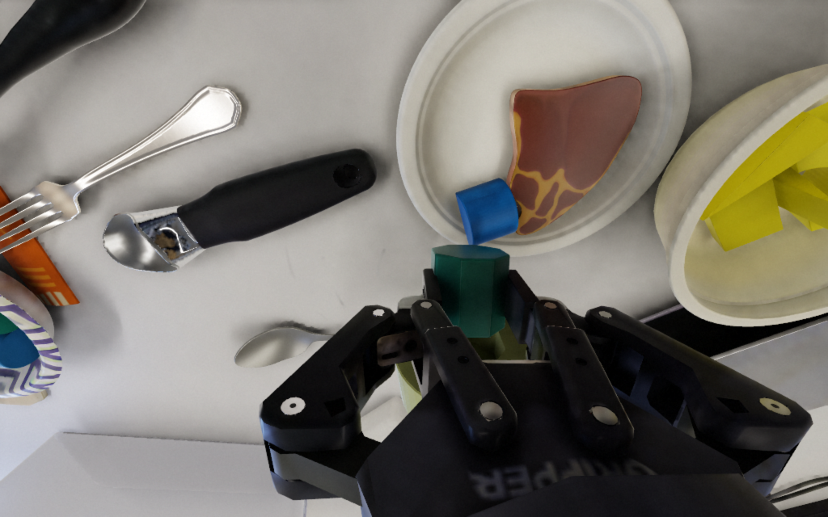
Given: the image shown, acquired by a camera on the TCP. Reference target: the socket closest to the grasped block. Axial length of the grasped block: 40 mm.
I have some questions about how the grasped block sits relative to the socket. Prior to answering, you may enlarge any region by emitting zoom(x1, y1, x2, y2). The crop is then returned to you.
zoom(360, 230, 560, 430)
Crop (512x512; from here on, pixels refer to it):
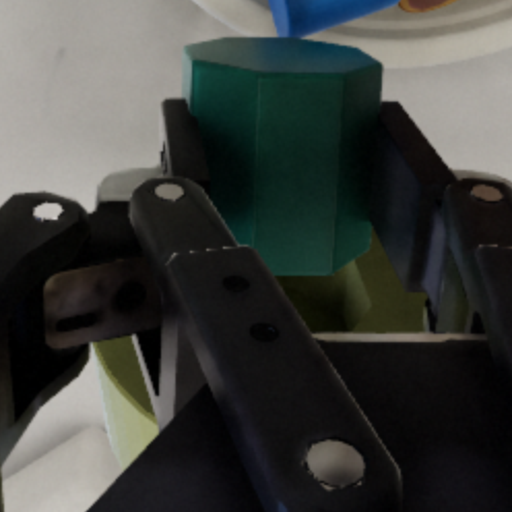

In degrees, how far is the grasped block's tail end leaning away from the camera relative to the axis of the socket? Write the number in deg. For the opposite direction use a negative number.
22.4

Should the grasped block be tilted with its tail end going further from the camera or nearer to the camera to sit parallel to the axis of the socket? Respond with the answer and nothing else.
Nearer

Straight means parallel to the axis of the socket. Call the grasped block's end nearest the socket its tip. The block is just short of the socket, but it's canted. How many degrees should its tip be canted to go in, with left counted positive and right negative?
-2.1°

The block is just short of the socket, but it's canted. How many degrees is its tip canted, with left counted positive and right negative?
+2.1°

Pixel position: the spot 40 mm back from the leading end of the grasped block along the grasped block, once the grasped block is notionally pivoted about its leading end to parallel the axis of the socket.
(272, 84)

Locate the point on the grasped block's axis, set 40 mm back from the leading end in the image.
(280, 52)

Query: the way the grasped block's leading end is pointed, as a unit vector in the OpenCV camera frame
[-0.01, 0.97, 0.22]

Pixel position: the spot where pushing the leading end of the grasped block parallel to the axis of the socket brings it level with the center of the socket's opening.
(269, 282)

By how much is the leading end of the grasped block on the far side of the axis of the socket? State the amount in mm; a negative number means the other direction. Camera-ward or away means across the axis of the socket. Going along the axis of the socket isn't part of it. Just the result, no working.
0.5

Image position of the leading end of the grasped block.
(270, 237)
